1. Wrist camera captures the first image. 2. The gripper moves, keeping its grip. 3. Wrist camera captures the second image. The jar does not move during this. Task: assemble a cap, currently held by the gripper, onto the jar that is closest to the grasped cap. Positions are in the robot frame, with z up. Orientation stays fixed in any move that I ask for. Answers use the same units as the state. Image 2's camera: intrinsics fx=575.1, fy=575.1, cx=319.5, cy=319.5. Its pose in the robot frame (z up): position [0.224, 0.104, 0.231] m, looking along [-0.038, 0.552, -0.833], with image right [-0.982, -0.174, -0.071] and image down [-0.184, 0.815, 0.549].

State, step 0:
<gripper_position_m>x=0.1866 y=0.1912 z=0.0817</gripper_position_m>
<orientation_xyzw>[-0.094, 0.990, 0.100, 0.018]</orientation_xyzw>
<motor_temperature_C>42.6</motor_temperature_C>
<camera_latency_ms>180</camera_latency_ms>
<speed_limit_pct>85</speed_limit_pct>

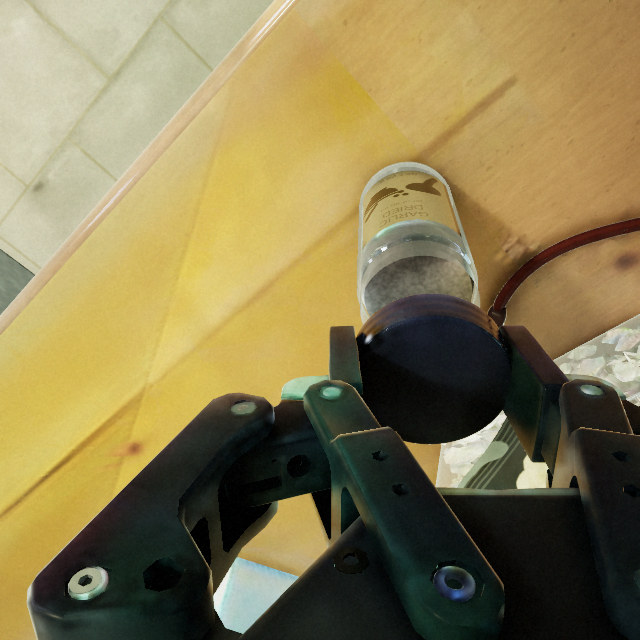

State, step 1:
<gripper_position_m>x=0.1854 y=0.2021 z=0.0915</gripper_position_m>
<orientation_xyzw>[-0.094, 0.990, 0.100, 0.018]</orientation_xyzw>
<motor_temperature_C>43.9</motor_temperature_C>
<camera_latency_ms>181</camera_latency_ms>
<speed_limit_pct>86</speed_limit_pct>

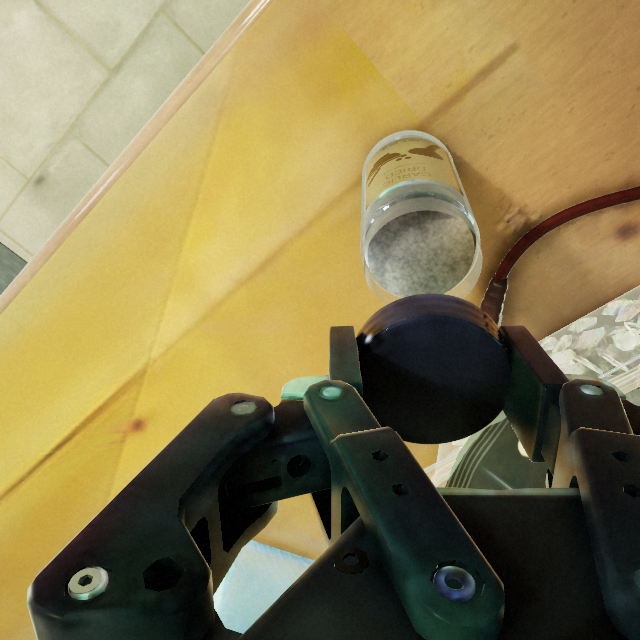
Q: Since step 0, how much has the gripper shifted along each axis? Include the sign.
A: x=-0.0012 y=0.0109 z=0.0098

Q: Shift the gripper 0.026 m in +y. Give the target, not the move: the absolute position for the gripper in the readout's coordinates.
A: x=0.1854 y=0.2281 z=0.0915
